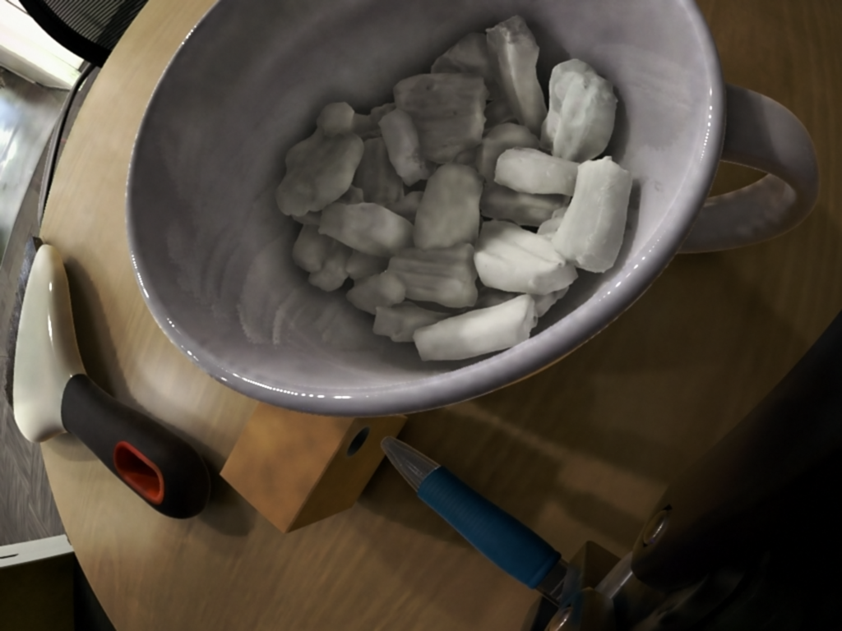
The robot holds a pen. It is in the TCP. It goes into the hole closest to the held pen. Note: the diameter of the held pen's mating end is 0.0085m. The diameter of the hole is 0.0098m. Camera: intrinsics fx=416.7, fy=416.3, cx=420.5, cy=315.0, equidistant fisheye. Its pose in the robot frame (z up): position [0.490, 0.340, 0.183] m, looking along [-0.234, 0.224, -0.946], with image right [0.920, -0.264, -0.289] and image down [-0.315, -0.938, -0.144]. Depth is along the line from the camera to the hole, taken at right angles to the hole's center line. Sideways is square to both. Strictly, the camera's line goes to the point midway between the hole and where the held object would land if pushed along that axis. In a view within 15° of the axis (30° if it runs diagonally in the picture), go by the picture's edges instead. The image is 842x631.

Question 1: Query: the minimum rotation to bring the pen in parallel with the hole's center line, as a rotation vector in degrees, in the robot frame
[11, 10, 3]
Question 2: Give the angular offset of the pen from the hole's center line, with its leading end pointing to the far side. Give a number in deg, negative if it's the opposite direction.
13
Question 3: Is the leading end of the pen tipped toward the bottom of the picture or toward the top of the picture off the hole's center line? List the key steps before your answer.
Leading end at (385, 441)
50 mm back along its center line: (533, 565)
If it were straight, that would be at (547, 539)
The difference has a component of 28.3 px toward the bottom of the picture
At about 4.11 px/mm, that's 28.3 / 4.11 = 6.9 mm
Its back end leans asin(6.9 / 50) = 8° that way, so its leading end points toward the top of the picture
So: up
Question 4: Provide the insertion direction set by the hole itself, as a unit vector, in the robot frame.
[-0.69, 0.72, 0.00]
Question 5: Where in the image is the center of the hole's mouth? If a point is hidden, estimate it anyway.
(358, 441)
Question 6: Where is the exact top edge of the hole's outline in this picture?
(368, 426)
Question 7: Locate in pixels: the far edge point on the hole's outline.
(362, 444)
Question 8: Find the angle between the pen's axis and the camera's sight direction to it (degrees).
63
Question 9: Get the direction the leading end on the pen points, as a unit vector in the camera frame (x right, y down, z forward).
[-0.70, -0.45, 0.55]
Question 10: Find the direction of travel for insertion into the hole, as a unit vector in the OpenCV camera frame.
[-0.83, -0.46, 0.32]
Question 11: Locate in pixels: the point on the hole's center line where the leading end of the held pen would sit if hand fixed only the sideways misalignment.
(374, 453)
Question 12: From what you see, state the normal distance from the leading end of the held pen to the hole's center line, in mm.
4.7
